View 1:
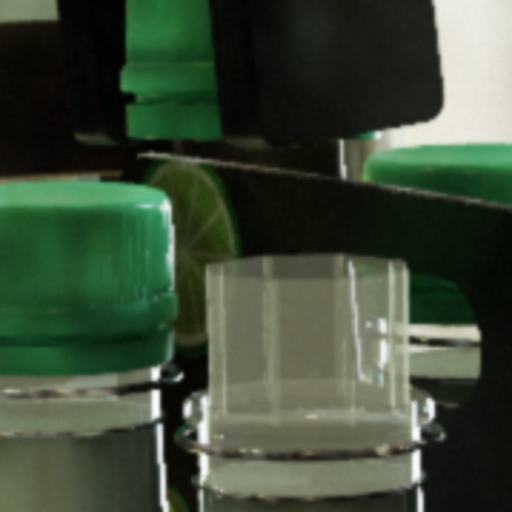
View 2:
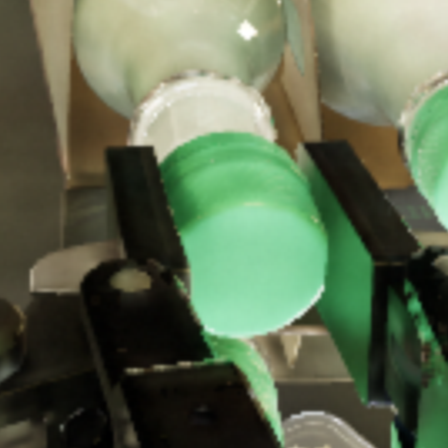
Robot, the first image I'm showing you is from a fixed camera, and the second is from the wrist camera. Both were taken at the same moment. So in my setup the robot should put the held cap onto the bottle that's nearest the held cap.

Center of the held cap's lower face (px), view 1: [254, 138]
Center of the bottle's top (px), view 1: [306, 267]
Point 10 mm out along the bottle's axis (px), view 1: [304, 167]
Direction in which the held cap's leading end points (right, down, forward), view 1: [-0.01, 1.00, 0.00]
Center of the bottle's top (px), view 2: [210, 185]
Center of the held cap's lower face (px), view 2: [223, 197]
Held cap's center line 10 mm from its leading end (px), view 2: [235, 237]
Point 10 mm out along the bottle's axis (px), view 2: [217, 217]
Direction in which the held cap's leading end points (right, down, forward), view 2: [-0.05, -0.41, 0.91]
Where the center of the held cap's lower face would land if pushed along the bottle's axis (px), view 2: [213, 156]
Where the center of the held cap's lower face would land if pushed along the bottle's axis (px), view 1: [256, 271]
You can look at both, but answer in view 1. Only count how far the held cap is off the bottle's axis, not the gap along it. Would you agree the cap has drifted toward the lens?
Yes
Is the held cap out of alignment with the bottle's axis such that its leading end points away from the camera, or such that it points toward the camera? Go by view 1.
Toward
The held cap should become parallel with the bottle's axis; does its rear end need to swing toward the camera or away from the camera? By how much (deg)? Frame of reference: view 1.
5° toward
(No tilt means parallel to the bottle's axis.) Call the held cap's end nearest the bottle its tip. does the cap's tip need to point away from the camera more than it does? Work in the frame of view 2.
yes
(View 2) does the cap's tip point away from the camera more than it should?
no
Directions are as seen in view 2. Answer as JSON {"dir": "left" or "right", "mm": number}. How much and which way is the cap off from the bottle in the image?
{"dir": "right", "mm": 2}
